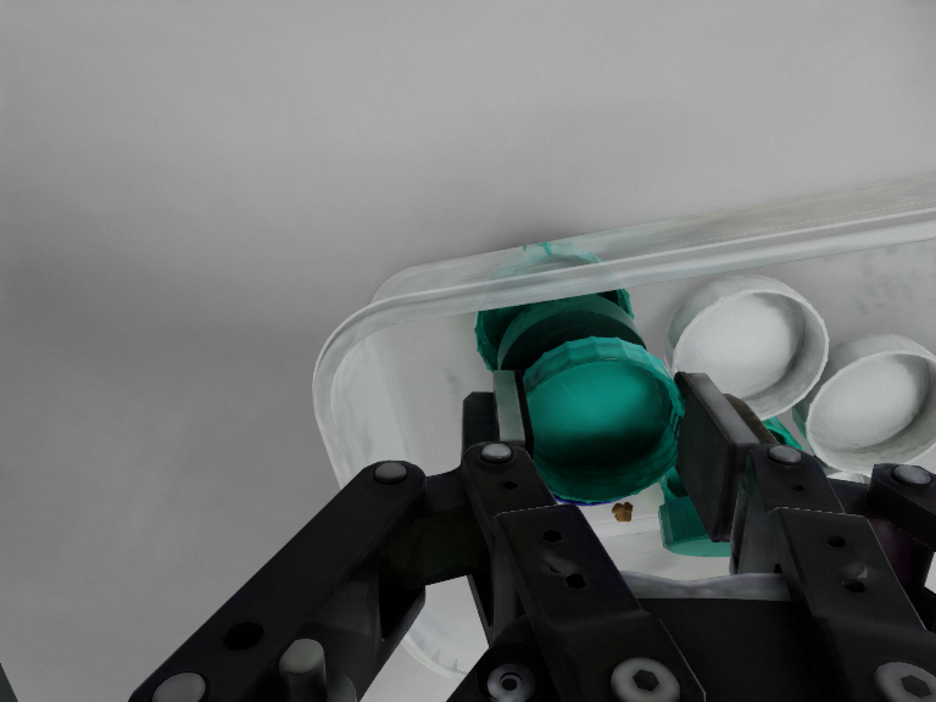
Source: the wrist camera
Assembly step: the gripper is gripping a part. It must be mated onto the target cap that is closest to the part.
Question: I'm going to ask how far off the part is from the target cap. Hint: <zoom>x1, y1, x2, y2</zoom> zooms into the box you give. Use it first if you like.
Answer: <zoom>410, 190, 720, 500</zoom>
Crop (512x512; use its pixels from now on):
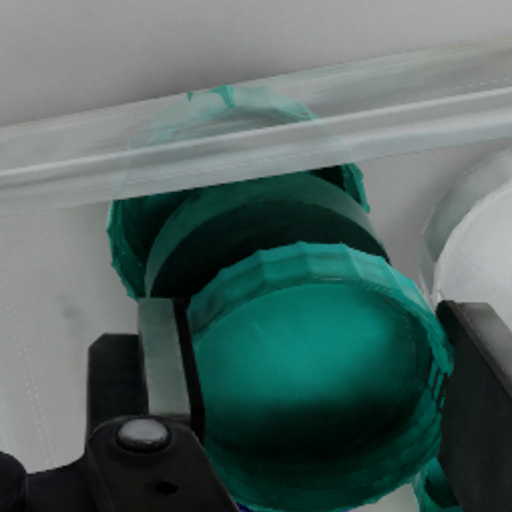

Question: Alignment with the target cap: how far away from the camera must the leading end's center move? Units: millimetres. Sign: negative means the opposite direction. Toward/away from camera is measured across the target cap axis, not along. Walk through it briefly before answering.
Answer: Leading end at (301, 357), target cap at (273, 315)
Gap along the axis ≈ 4.1 mm
Pushed straight on, it lands at (297, 343)
Its miss has a component of 32.2 px away from the camera
Scale that way ≈ 5.71 px/mm
Offset = 32.2 / 5.71 = 5.6 mm
Answer: -5.6

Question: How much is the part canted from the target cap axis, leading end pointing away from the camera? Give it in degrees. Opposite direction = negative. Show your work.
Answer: If it were straight, the part would be seen about 33° from end-on
It's seen about 34° from end-on
Its rear end leans 34 - 33 = 1° away from the camera, so its leading end points towards the camera
Answer: -1

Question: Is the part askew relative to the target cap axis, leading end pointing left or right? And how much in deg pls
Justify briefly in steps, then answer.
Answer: Leading end at (301, 357)
10 mm back along its center line: (311, 396)
If it were straight, that would be at (310, 395)
The difference has a component of 0.7 px right
At about 7.22 px/mm, that's 0.7 / 7.22 = 0.1 mm
Its rear end leans asin(0.1 / 10) = 1° that way, so its leading end points left
Answer: 1° left

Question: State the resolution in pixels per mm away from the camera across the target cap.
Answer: 5.8

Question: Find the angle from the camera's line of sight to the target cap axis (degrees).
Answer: 31

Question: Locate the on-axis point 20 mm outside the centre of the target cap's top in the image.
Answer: (290, 391)

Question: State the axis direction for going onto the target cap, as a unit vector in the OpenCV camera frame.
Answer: [0.02, -0.46, 0.89]
